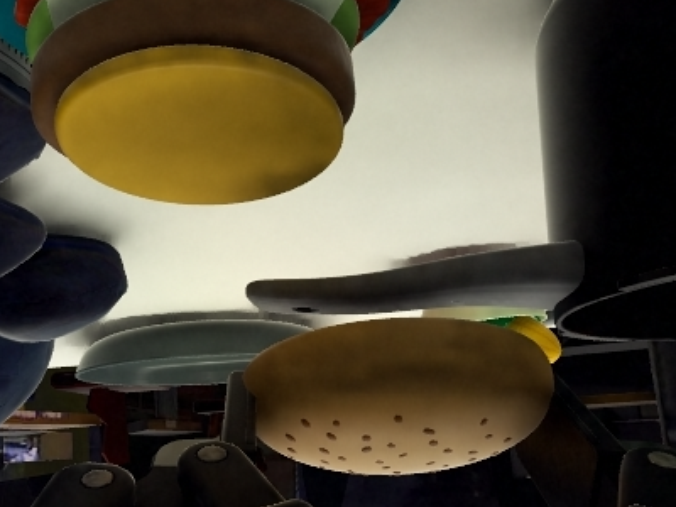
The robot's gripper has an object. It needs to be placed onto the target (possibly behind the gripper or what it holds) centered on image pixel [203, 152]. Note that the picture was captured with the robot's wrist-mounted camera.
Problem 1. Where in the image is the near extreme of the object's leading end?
[404, 312]
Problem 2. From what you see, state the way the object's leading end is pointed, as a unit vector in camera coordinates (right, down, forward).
[0.01, -0.90, 0.43]
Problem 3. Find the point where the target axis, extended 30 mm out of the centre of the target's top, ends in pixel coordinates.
[210, 289]
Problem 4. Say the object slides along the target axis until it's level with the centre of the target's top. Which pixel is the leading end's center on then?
[370, 175]
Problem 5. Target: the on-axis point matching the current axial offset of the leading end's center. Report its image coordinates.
[214, 375]
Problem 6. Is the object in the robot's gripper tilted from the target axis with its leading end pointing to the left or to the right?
right
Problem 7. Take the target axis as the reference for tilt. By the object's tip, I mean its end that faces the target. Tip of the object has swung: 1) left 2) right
2
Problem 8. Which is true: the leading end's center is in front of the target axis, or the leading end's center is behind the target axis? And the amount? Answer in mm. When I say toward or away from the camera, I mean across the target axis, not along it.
behind, 22.8 mm
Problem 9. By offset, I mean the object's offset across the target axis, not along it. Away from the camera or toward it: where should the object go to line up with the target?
Toward it
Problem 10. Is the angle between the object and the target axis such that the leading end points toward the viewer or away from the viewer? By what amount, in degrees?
away, 14 degrees
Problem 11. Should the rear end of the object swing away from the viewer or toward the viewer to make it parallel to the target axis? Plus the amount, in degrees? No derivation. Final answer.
away, 14 degrees
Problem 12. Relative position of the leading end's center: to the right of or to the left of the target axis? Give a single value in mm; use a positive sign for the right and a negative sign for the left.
37.0
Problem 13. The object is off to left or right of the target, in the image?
Right
